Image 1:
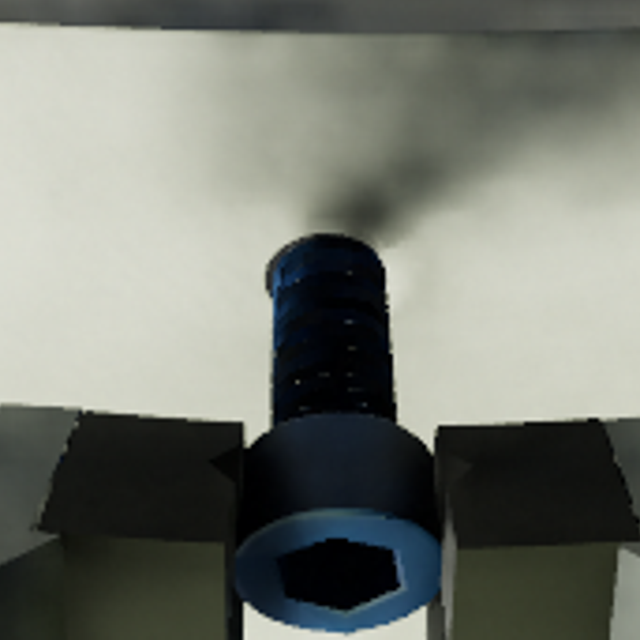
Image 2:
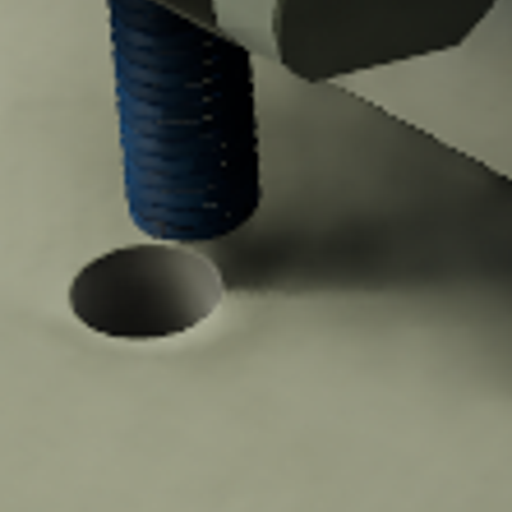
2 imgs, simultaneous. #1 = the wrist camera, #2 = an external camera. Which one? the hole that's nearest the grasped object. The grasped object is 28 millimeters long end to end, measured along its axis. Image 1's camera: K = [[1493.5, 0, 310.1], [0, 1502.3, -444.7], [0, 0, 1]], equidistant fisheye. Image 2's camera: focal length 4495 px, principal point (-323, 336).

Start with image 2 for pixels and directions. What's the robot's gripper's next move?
Shift the grasped object 3 mm to the left and 3 mm nearer to the camera. Then slide it straight in.
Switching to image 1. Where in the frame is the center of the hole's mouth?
(326, 280)
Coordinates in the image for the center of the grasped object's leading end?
(329, 274)
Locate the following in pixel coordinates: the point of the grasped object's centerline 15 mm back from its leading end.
(333, 421)
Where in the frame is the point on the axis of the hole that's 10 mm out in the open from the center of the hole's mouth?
(327, 370)
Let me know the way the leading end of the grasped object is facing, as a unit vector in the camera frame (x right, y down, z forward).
[-0.01, -0.23, 0.97]
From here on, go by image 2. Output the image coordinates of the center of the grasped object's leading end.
(194, 202)
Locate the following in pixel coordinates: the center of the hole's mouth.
(146, 289)
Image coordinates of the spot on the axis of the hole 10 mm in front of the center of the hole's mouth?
(132, 157)
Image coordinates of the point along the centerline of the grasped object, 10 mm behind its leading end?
(182, 67)
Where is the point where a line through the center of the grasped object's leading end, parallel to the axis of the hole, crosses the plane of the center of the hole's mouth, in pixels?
(199, 257)
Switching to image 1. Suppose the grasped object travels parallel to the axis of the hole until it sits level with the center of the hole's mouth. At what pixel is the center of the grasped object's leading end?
(328, 237)
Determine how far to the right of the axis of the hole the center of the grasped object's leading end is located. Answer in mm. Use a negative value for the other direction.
0
